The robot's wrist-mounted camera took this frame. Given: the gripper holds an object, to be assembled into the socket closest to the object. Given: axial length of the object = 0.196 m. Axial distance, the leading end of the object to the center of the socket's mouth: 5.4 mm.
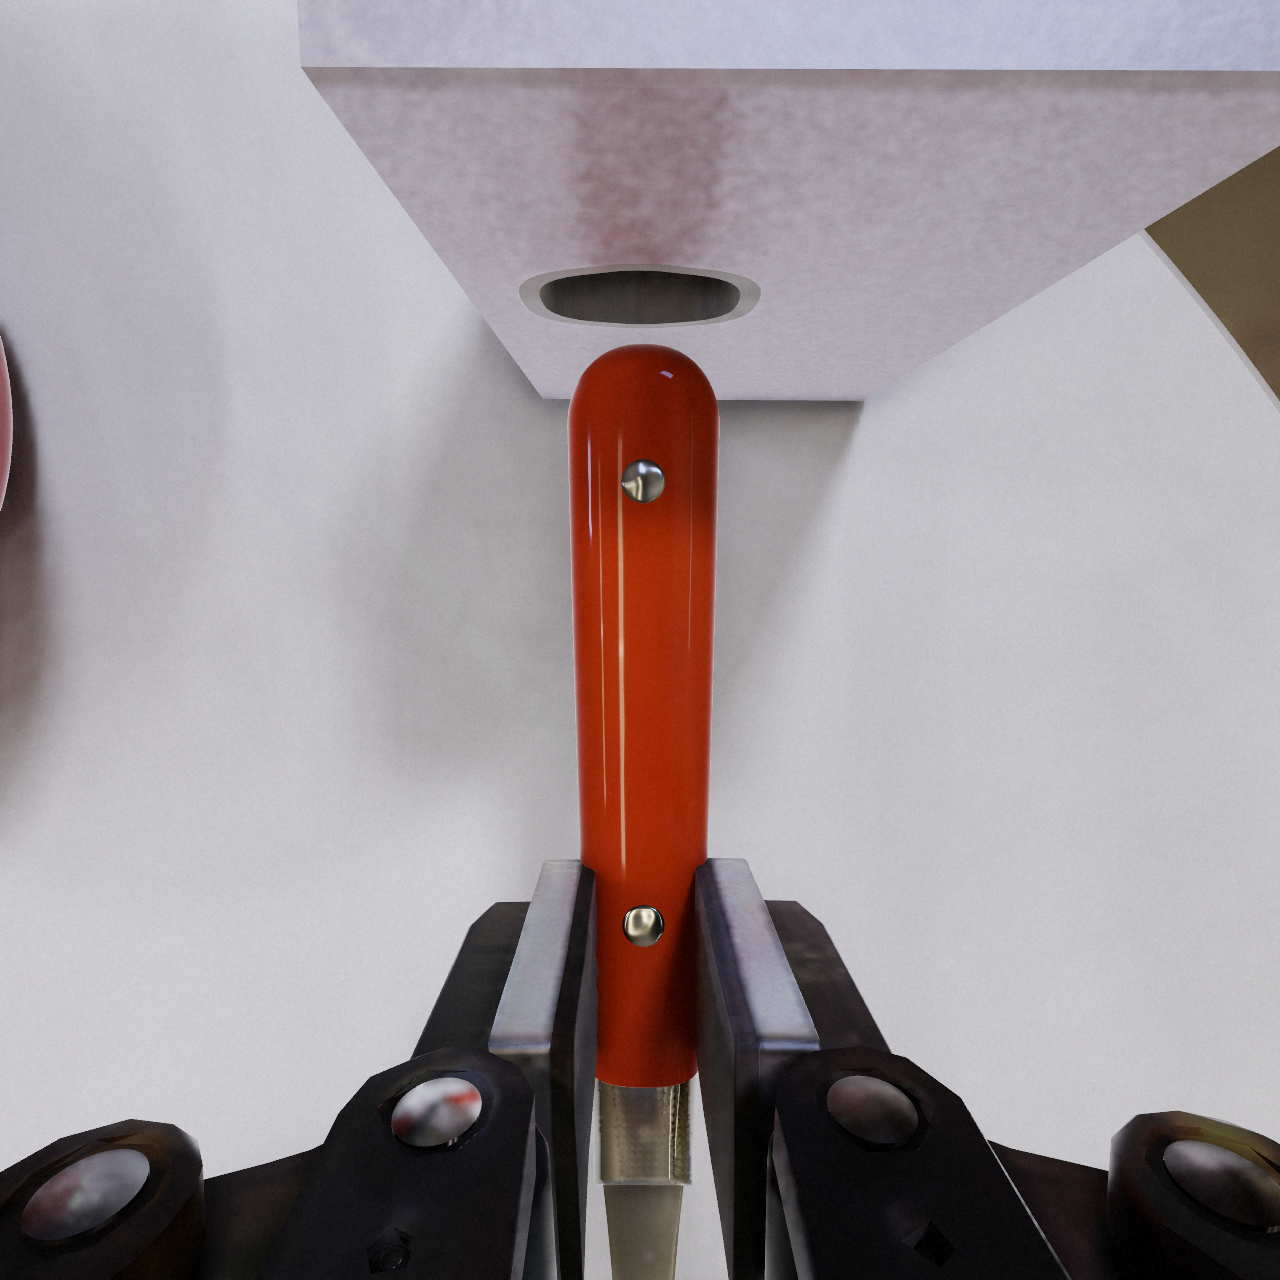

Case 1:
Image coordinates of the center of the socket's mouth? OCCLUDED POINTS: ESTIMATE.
(640,300)
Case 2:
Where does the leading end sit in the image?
(643,347)
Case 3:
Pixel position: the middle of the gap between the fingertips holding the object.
(643,933)
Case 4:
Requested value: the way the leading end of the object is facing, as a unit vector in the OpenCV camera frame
[0.00, -1.00, -0.05]
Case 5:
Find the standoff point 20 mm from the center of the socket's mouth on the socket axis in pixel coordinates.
(639,474)
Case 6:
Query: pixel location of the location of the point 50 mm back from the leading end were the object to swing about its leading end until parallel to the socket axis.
(641,757)
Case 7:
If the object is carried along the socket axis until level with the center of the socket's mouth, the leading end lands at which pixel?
(644,299)
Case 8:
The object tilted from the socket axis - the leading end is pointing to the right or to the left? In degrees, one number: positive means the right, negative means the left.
0
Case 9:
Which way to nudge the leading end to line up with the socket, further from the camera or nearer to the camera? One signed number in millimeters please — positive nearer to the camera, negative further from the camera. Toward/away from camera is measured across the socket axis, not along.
-0.4
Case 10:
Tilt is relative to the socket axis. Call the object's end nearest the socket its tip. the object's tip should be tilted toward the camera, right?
yes
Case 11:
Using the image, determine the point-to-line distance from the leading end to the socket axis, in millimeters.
0.6 mm
